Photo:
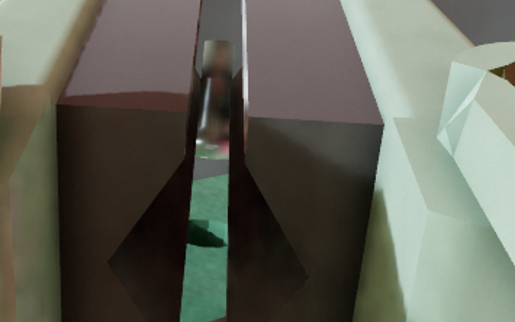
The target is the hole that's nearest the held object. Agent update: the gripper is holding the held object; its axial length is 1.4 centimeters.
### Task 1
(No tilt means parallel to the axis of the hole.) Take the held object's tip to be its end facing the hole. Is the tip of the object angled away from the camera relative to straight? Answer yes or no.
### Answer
no
